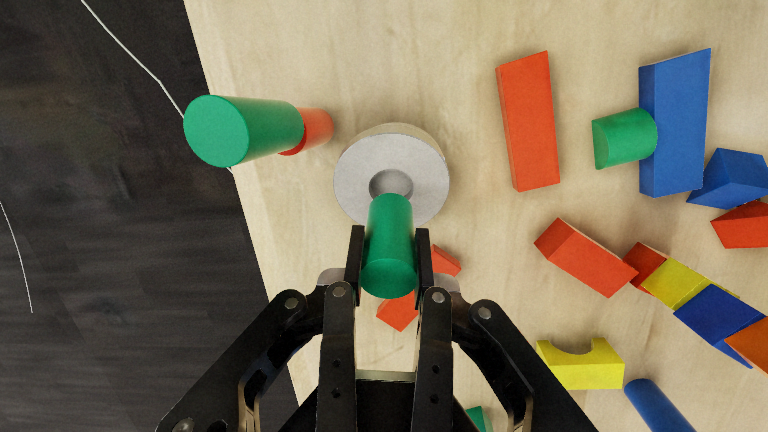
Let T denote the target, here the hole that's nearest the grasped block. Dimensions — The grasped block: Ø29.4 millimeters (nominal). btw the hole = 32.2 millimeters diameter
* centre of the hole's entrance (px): [391, 188]
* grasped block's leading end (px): [390, 211]
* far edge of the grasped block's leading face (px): [390, 228]
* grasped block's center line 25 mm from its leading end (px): [389, 235]
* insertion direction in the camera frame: [0.03, -0.61, 0.79]
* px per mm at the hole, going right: 1.4
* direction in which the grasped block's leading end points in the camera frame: [0.04, -0.58, 0.81]
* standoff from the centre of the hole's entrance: 21 mm
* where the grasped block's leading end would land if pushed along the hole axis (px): [390, 193]
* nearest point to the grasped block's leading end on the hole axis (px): [390, 206]
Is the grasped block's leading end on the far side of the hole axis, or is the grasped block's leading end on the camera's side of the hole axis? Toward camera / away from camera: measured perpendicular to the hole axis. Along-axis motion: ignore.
far side
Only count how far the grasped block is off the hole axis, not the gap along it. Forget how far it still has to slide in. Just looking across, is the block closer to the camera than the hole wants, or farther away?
farther away
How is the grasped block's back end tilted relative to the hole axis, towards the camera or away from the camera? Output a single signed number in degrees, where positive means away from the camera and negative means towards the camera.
-2
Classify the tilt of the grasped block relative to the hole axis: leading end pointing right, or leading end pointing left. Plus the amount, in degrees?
0°
